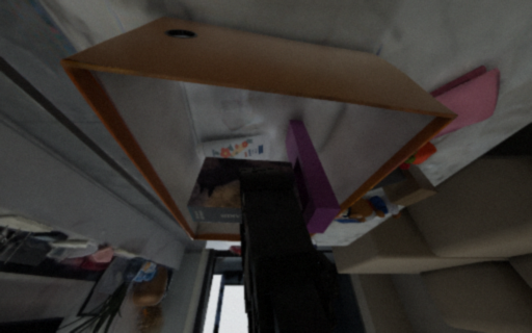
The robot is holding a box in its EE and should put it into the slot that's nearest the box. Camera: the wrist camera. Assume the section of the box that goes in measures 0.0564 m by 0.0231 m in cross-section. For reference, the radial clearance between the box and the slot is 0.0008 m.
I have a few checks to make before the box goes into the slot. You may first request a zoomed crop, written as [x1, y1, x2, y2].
[170, 100, 350, 280]
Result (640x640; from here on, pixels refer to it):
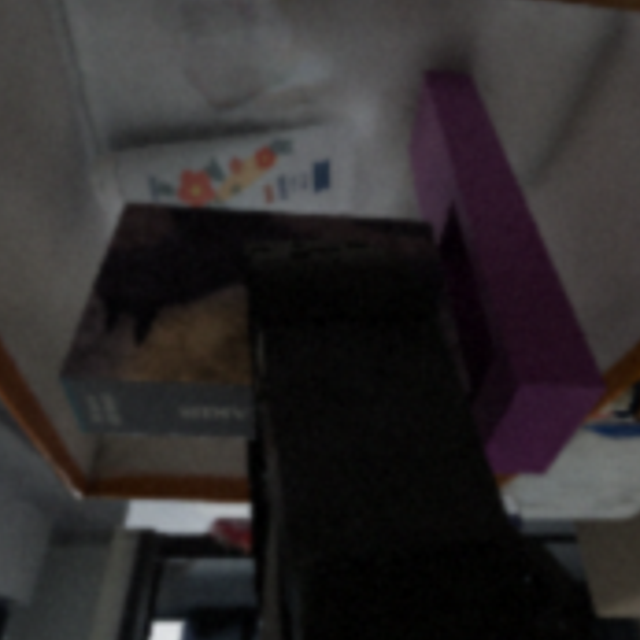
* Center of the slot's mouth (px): [459, 296]
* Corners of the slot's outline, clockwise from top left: [452, 197], [495, 354], [467, 415], [434, 256]
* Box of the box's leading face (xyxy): [416, 219, 473, 442]
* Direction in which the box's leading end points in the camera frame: [0.99, 0.06, 0.10]
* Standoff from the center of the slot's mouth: 6.4 mm
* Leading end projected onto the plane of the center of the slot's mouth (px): [462, 323]
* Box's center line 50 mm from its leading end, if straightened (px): [249, 310]
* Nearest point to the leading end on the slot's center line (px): [436, 294]
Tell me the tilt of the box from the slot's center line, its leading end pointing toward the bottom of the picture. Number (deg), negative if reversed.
-0.9
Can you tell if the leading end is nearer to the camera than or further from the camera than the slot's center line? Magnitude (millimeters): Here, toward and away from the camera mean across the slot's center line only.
Can't tell exactly from this view: somewhere between 6.0 mm nearer and 9.0 mm further. I'd look again from closer, or from another side.
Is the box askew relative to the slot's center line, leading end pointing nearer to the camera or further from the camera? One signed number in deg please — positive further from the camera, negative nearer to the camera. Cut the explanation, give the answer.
1.0
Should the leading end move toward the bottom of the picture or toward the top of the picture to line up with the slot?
Up
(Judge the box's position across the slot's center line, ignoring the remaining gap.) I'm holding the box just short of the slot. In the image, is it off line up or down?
down
